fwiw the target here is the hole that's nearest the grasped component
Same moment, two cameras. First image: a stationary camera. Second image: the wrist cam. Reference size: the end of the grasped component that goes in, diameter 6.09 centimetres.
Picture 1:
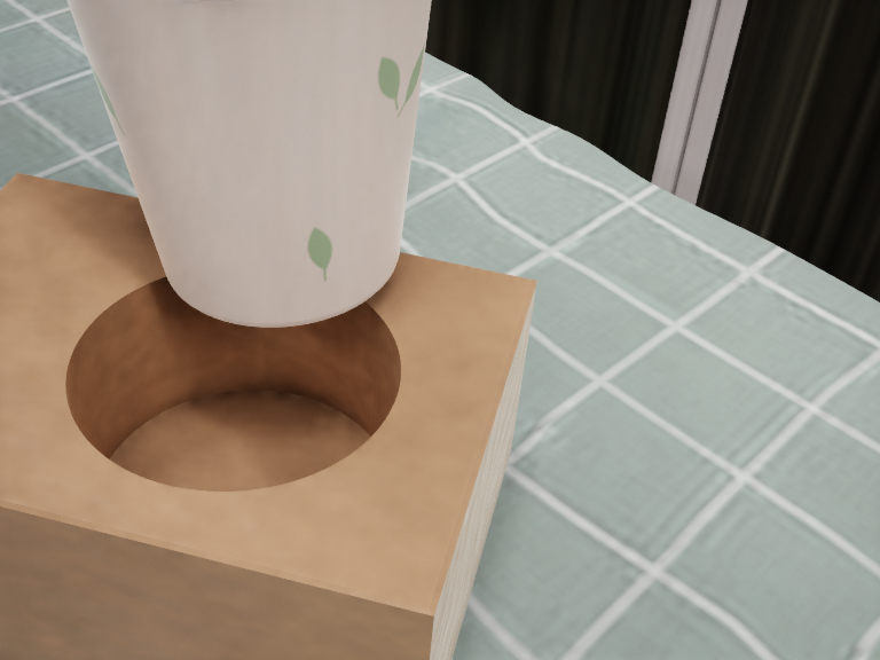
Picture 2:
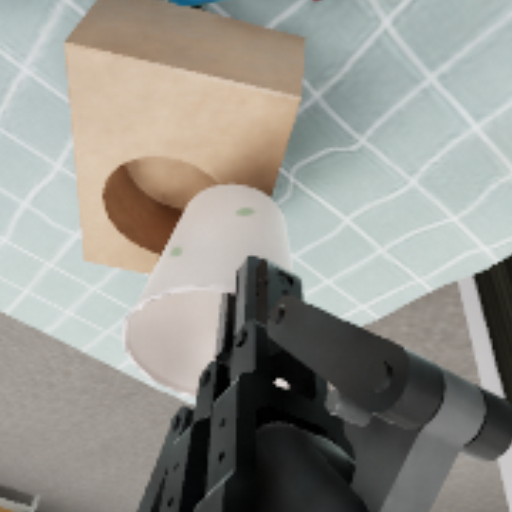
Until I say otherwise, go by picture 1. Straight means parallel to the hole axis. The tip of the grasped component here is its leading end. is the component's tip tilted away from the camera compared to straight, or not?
no
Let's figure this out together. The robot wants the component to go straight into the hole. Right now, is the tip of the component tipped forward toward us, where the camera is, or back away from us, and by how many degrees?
Forward toward us, 2 degrees.
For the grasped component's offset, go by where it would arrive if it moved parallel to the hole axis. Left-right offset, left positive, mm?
-10.9 mm
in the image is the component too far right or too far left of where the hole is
too far right
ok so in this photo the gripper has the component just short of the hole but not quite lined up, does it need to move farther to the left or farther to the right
farther to the left
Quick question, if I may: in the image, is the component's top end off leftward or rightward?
It is off 3° leftward.
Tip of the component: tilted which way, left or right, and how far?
3° to the right
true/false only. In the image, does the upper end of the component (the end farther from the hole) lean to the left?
true
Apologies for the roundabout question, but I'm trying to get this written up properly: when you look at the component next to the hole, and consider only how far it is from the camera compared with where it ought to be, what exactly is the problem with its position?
It's too far from the camera
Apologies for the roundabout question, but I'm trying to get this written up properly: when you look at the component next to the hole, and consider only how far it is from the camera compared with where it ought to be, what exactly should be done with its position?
Move it closer to the camera
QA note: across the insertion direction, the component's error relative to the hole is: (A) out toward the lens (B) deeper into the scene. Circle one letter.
B
